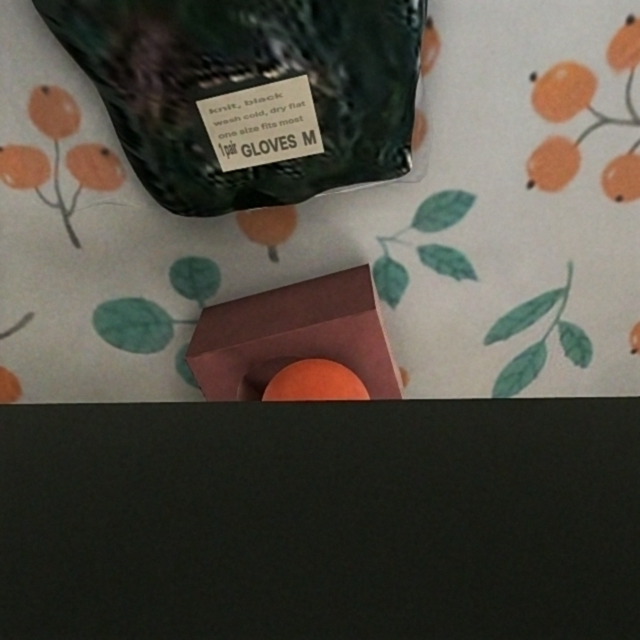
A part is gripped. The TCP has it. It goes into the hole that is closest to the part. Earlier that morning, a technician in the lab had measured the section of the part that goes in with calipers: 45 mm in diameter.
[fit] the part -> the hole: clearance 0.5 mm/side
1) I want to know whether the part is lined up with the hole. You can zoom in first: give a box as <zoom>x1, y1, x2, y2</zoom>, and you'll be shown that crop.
<zoom>210, 280, 470, 540</zoom>
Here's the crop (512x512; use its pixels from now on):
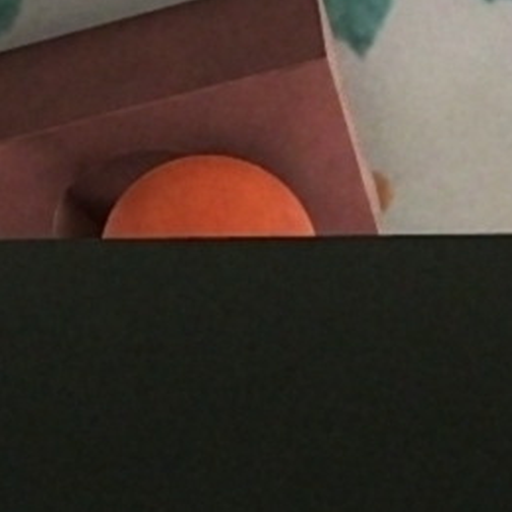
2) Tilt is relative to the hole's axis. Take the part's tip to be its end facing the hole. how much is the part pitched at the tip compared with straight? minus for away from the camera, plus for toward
-19°
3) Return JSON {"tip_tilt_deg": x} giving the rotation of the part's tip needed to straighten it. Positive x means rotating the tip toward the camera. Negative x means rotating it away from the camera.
{"tip_tilt_deg": 19}
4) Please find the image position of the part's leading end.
x=209, y=261
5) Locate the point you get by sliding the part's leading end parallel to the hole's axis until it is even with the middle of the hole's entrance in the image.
x=210, y=232
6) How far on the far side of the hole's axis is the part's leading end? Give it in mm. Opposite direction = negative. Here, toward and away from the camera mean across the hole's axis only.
-2.7
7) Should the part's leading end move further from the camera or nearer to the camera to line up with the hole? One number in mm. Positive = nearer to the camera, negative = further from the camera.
-2.7
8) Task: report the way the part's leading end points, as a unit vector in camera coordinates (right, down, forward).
[0.00, -0.21, 0.98]
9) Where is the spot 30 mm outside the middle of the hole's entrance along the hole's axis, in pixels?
x=152, y=343
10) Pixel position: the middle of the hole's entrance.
x=160, y=240
